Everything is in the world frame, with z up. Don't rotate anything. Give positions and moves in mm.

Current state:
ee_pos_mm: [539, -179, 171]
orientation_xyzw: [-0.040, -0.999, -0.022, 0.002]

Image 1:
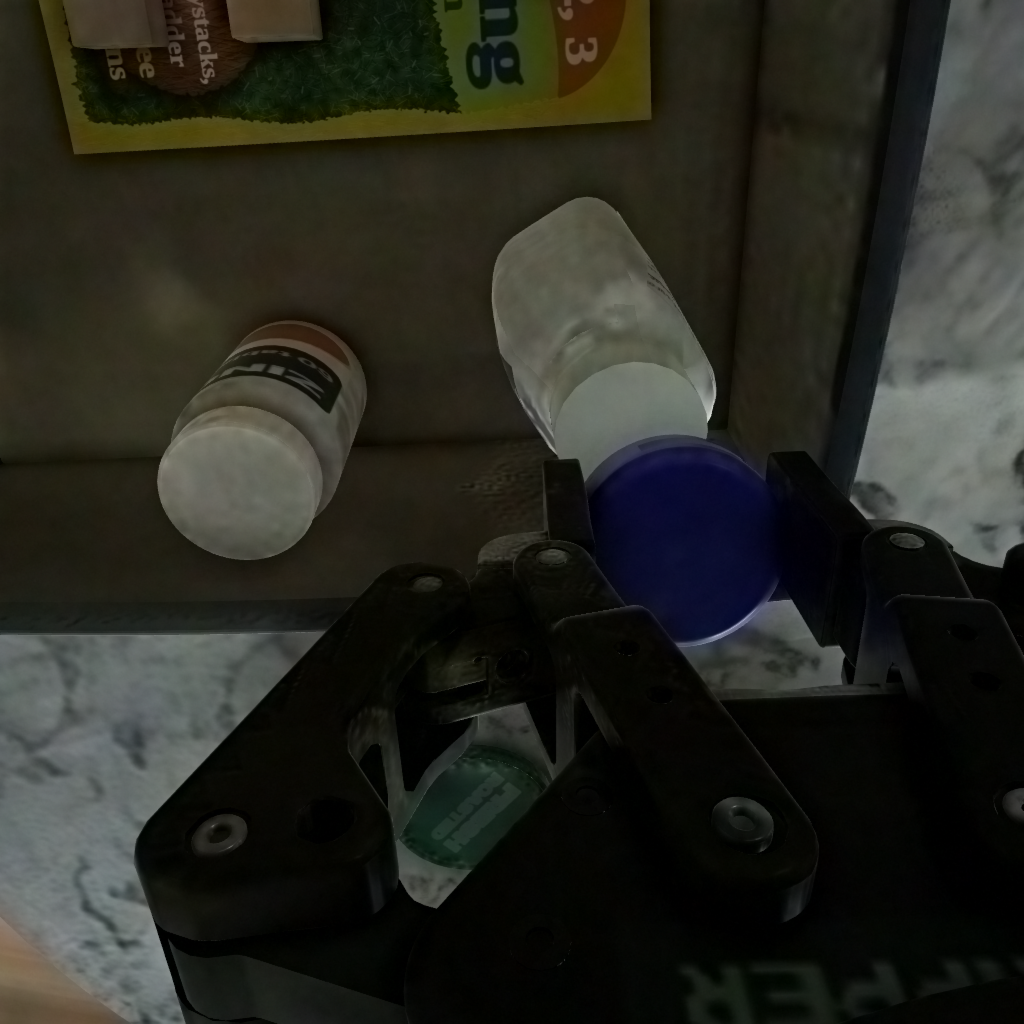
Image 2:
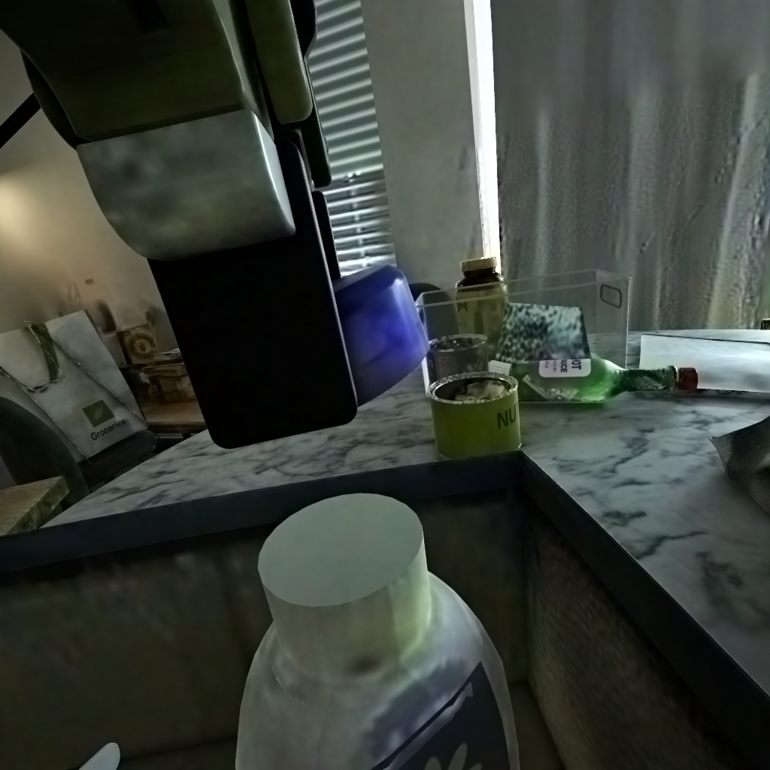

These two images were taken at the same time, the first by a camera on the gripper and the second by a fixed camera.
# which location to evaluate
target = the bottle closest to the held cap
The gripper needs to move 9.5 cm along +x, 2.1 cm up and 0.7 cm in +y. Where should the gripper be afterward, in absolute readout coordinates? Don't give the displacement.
[634, -172, 192]
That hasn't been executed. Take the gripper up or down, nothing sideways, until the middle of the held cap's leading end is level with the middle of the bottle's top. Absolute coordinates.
[539, -179, 136]
